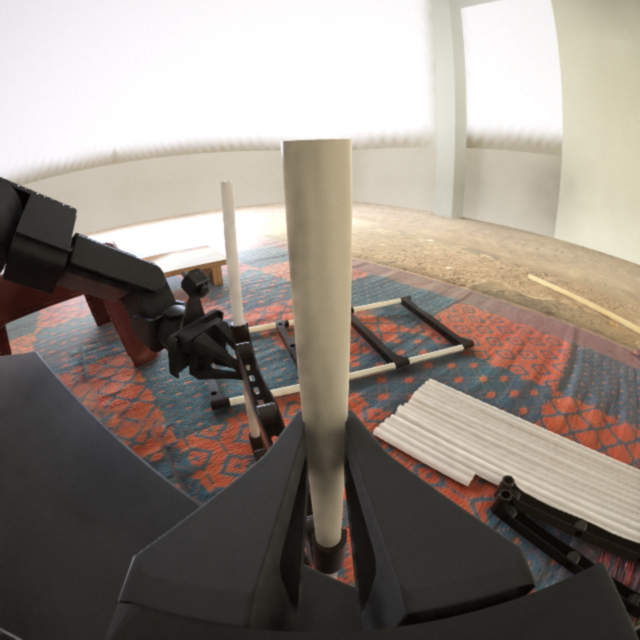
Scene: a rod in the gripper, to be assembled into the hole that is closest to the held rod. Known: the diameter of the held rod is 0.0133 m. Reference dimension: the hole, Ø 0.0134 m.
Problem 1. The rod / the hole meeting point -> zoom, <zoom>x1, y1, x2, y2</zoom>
<zoom>270, 490, 370, 590</zoom>
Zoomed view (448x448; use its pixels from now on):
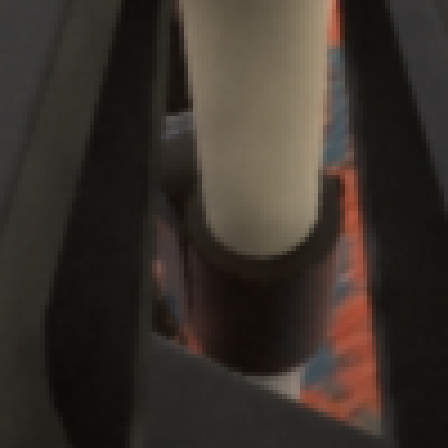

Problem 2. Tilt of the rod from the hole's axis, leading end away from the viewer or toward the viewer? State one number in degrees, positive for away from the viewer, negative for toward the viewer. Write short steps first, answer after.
If it were straight, the rod would be seen about 27° from end-on
It's seen about 20° from end-on
Its top leans 27 - 20 = 7° toward the viewer, so its leading end points away from the viewer
Answer: 7

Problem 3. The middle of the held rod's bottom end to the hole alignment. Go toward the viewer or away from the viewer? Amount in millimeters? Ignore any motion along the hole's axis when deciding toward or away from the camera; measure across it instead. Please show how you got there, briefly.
Leading end at (261, 208), hole at (264, 214)
Gap along the axis ≈ 1.7 mm
Pushed straight in, it lands at (261, 214)
Its miss has a component of 0.7 px away from the viewer
Scale that way ≈ 6.88 px/mm
Offset = 0.7 / 6.88 = 0.1 mm
Answer: Toward, 0.1 mm

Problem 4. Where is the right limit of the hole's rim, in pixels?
(321, 215)

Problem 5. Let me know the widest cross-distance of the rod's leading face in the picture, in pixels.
111 px

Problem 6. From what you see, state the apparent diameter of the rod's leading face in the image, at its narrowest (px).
96 px

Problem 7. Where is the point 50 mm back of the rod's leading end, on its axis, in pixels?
(256, 29)

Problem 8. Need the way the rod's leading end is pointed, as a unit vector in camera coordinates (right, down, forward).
[0.03, 0.85, 0.53]

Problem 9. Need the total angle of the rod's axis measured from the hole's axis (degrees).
7 degrees
